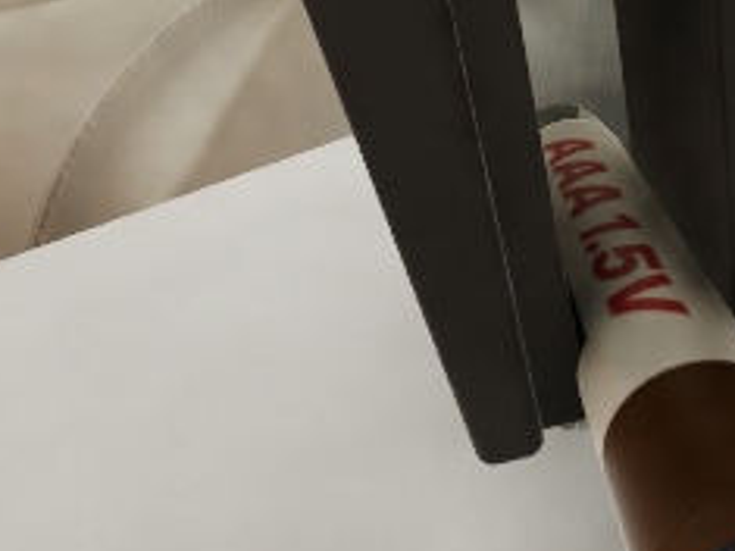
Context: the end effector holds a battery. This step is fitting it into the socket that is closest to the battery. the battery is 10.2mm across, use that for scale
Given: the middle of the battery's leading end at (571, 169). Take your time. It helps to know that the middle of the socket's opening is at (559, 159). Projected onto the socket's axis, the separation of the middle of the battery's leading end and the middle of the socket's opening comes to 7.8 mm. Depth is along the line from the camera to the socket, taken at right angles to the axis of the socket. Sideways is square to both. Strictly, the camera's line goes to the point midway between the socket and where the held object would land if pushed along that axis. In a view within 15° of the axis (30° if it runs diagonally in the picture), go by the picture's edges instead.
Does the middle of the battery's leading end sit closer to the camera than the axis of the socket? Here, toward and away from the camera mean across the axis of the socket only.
yes

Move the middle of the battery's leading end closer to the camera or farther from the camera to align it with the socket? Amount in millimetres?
farther, 2 mm

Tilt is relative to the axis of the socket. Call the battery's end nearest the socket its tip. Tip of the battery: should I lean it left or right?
Left.

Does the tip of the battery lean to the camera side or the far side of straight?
It leans to the camera side, by 4°.

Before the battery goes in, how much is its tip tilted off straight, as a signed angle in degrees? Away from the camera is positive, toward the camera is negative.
-4°

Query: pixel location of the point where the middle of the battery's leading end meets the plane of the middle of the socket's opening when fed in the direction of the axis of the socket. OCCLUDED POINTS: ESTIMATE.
(556, 143)
